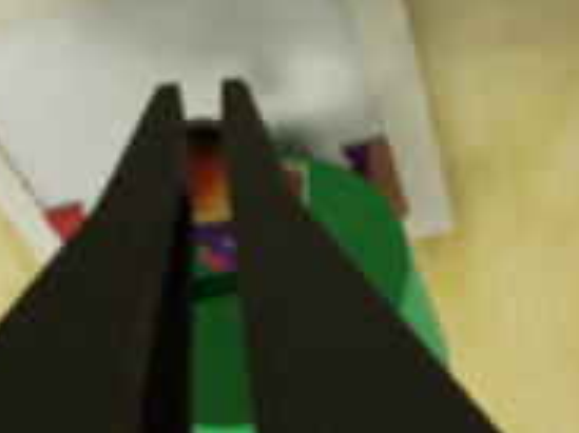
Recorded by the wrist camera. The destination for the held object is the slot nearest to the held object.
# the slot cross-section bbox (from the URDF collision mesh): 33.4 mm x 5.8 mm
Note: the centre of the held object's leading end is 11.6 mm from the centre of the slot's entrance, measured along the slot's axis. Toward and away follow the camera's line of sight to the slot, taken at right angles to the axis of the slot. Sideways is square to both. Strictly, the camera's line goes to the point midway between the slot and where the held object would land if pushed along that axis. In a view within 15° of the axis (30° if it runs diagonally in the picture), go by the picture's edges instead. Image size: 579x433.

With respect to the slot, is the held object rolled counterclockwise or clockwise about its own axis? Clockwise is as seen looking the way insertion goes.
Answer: Clockwise

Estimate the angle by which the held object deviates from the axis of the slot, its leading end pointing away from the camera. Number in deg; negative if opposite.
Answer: 16.2

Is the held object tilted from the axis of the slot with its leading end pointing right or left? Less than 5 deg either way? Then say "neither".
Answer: Left

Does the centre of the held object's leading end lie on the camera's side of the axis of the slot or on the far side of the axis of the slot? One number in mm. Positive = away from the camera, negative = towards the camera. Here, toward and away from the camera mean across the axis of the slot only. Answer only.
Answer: -4.6

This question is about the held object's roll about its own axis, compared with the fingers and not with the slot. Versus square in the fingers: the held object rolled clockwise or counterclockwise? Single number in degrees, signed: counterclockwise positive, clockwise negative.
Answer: -10.8
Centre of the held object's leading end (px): (229, 267)
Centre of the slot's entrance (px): (248, 278)
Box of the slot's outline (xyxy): [173, 248, 328, 307]
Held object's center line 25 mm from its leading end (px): (219, 204)
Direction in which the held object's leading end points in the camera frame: [0.13, 0.54, 0.83]
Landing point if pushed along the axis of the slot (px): (249, 298)
